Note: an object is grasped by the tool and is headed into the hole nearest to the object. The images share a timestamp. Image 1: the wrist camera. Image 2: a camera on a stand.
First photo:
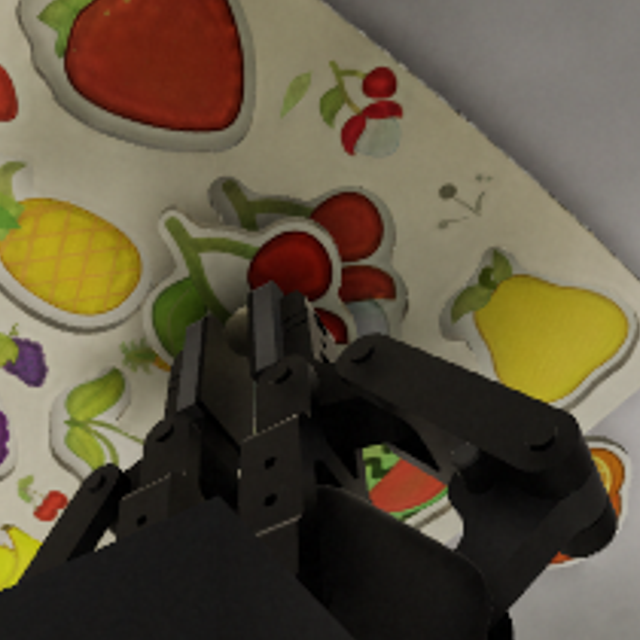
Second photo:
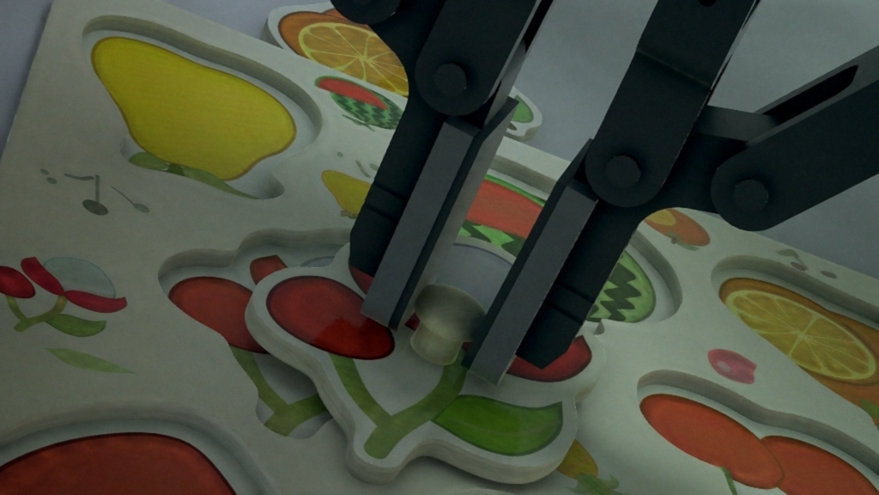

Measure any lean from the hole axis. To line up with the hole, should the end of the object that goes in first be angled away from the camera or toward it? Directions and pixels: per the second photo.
toward

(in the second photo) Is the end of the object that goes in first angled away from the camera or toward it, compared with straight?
away

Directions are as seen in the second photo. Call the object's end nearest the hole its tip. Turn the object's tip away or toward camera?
toward

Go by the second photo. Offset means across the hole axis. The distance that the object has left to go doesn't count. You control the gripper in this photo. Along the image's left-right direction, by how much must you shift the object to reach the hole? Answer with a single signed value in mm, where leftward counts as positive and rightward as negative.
+15 mm

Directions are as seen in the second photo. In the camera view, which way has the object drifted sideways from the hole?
To the right

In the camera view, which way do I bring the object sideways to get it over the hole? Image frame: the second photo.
To the left

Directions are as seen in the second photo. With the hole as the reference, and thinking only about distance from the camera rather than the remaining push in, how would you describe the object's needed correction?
Further from the camera

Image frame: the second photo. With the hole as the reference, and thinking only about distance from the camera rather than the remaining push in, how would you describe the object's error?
Closer to the camera than the target

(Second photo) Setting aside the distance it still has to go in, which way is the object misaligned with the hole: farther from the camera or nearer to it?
Nearer
